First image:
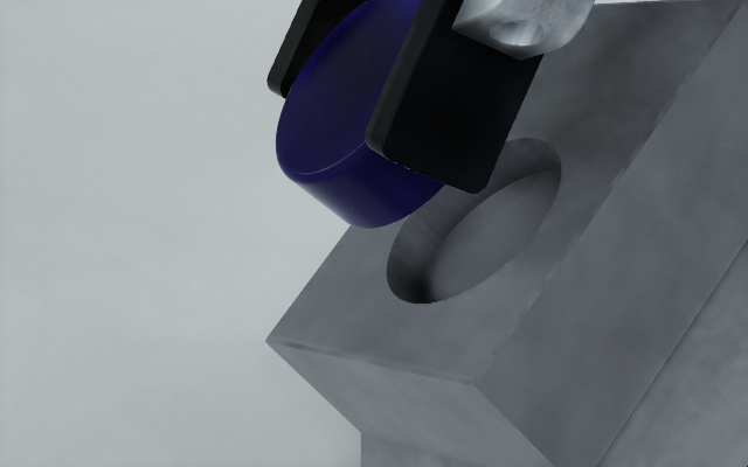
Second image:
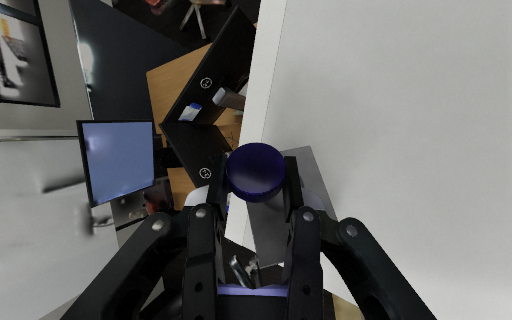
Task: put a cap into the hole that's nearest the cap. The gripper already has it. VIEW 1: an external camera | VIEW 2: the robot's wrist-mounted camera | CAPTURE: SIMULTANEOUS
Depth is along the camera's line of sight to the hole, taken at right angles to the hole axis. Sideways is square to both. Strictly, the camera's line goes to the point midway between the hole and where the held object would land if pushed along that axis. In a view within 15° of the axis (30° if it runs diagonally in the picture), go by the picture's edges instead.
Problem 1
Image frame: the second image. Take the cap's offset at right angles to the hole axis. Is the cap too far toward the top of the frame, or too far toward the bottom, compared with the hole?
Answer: Too far toward the top
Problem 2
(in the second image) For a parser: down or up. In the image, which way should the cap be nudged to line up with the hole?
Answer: down
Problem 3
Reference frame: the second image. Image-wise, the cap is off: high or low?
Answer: High
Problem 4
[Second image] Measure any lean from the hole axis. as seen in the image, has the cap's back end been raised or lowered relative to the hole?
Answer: it's been raised.
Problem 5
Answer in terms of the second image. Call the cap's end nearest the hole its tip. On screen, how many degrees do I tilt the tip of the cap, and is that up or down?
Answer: 9.5°, up
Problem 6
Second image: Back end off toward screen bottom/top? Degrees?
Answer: Toward screen top, 9.5°
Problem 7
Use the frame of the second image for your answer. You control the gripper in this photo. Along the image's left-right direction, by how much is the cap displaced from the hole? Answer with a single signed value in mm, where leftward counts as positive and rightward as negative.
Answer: +24.1 mm
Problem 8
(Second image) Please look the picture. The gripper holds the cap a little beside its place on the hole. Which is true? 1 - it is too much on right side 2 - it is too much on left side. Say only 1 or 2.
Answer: 2
